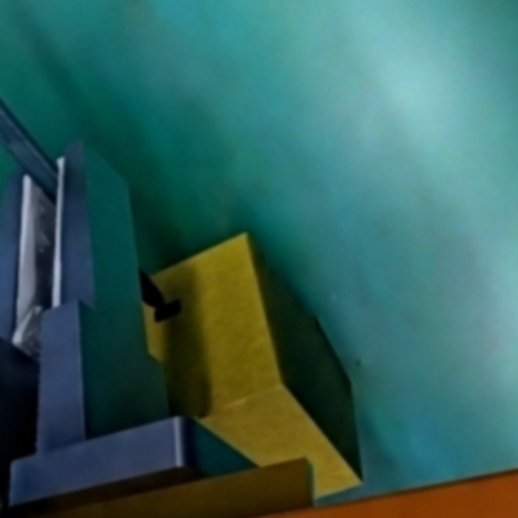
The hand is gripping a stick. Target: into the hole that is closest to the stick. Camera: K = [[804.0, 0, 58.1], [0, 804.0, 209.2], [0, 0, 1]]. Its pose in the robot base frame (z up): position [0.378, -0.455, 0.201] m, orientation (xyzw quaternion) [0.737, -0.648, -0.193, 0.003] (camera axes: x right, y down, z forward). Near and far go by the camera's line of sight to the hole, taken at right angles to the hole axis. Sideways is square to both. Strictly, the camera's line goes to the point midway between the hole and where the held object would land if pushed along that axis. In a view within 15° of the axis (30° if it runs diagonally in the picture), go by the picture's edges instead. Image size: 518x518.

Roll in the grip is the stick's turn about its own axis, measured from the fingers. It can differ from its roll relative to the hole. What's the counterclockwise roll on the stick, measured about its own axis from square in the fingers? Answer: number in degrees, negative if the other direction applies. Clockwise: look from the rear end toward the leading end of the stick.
-7

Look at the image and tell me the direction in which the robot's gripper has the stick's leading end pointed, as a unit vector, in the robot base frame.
[-0.71, -0.53, -0.47]

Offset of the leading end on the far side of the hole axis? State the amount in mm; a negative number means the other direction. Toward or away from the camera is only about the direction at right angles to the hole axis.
2

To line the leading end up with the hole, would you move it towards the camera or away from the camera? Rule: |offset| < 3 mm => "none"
none

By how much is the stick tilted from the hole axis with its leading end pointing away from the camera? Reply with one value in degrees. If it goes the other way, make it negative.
-1

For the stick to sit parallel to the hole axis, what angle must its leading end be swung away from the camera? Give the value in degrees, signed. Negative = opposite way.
1

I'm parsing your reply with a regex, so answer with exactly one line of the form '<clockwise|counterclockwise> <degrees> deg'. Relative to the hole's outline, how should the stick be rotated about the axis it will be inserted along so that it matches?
counterclockwise 14 deg

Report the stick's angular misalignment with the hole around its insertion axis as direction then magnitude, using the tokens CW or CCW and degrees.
CW 14

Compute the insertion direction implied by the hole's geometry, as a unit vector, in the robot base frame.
[-0.71, -0.52, -0.47]

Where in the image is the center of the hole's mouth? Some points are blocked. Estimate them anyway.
[167, 311]

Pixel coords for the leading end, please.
[162, 308]

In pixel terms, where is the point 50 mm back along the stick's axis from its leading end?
[31, 157]

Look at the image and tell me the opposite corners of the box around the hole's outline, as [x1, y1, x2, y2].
[153, 298, 181, 324]

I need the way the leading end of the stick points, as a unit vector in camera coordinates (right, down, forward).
[0.57, 0.65, 0.51]

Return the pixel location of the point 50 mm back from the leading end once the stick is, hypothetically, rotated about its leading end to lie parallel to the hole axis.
[32, 158]

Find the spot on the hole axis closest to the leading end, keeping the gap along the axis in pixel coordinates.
[167, 311]

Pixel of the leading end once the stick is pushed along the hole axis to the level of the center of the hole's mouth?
[163, 308]

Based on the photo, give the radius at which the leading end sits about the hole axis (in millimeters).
2 mm
